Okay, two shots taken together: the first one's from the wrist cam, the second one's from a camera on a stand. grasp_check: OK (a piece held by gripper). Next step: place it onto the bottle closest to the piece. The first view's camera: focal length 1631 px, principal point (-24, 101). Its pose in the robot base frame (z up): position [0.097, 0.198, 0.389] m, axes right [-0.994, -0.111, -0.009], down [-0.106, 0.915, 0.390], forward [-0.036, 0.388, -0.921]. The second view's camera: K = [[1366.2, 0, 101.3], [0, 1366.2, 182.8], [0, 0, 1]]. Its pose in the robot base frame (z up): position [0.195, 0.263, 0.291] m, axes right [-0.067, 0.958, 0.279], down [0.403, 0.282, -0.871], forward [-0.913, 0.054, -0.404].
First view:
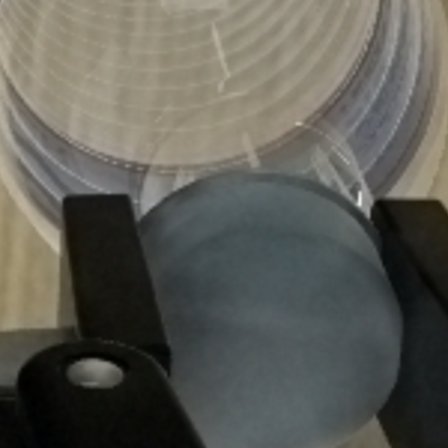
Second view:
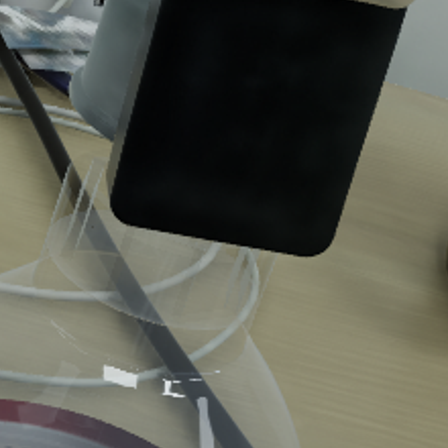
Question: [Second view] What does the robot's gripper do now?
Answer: Move the piece 4.0 mm further from the camera. Then slide it straight on.
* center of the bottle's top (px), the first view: (269, 254)
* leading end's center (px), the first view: (248, 294)
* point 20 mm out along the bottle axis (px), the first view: (301, 350)
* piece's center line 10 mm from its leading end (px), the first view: (264, 345)
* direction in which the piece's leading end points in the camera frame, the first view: [0.00, -0.39, 0.92]
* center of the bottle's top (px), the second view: (176, 200)
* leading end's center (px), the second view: (200, 128)
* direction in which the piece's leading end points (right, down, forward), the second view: [-0.28, 0.88, 0.39]
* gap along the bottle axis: 10.5 mm
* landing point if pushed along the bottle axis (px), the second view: (171, 213)
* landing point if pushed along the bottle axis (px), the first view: (234, 246)
